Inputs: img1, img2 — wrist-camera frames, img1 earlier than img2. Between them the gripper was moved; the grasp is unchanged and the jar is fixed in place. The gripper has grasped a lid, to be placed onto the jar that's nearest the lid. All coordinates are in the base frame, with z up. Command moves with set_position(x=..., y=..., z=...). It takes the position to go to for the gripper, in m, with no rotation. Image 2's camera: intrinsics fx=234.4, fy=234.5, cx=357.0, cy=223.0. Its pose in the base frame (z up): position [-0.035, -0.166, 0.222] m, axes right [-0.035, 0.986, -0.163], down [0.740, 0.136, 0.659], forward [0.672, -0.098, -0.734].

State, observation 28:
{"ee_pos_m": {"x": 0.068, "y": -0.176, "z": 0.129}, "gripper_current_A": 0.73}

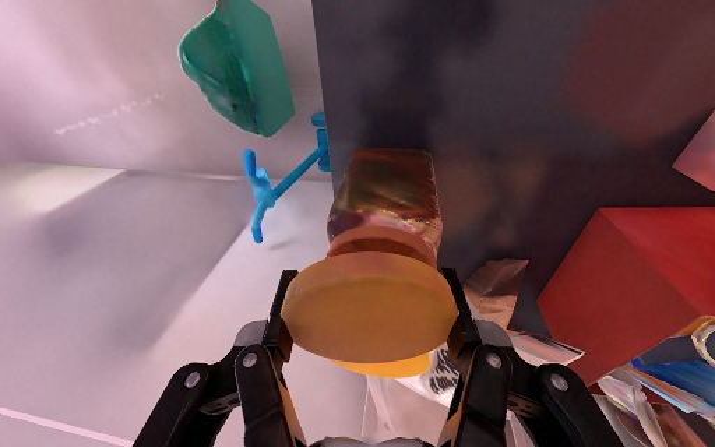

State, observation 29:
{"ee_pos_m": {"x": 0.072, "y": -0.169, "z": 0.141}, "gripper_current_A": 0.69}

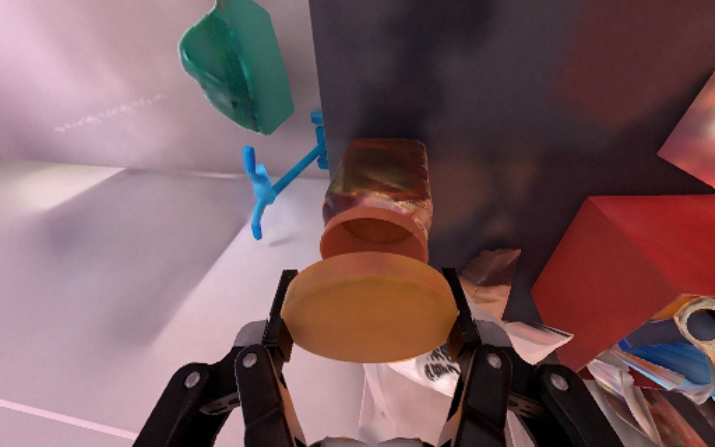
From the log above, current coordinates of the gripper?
{"x": 0.072, "y": -0.169, "z": 0.141}

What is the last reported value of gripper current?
0.69 A

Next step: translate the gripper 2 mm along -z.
set_position(x=0.072, y=-0.169, z=0.139)
